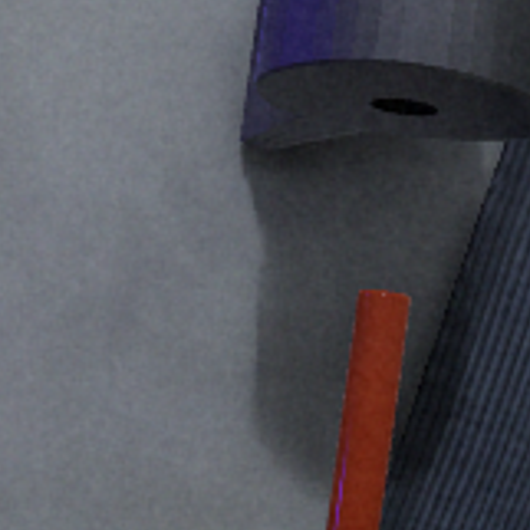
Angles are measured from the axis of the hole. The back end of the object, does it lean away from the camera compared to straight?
No
